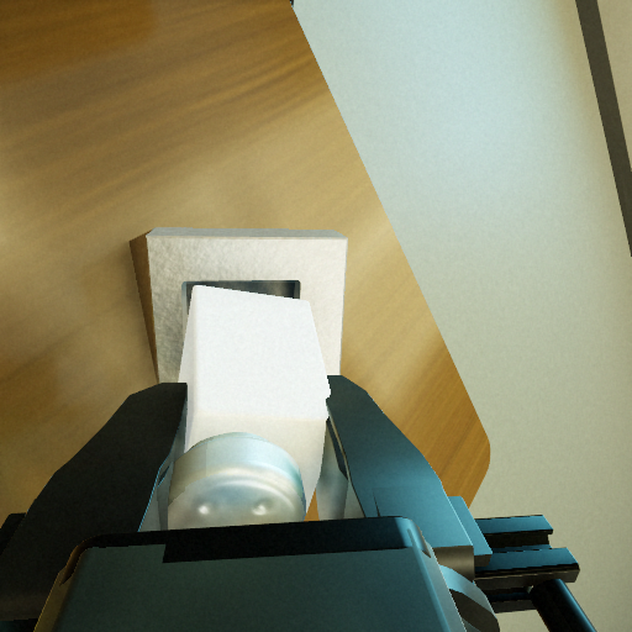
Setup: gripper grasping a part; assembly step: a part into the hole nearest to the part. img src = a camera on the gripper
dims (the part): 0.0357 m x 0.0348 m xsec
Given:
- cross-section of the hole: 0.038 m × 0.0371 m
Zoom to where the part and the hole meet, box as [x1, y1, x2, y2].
[100, 180, 430, 510]
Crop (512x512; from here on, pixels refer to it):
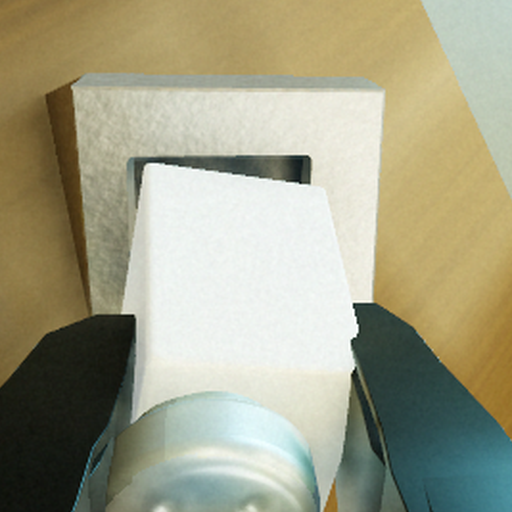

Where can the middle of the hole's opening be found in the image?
x=220, y=241

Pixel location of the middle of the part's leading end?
x=221, y=251

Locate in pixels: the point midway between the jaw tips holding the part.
x=237, y=362

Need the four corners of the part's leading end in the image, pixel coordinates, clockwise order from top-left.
x=140, y=159, x=325, y=185, x=290, y=328, x=121, y=314

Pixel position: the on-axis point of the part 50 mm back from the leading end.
x=233, y=431

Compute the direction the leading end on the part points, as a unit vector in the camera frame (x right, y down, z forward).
[-0.18, -0.44, 0.88]

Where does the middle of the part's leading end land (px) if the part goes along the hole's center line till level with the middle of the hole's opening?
x=221, y=241

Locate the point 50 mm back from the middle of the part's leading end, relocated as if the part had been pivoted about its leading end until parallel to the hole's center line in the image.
x=231, y=390

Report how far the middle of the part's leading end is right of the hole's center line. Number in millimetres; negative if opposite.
0.1

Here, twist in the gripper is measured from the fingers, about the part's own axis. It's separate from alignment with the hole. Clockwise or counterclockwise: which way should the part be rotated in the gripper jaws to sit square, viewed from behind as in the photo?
Counterclockwise

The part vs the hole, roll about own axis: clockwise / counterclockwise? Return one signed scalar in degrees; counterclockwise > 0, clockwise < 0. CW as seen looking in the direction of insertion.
-10

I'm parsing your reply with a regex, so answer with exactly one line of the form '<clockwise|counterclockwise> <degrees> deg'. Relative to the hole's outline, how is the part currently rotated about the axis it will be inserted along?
clockwise 10 deg

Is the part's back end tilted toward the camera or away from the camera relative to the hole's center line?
away
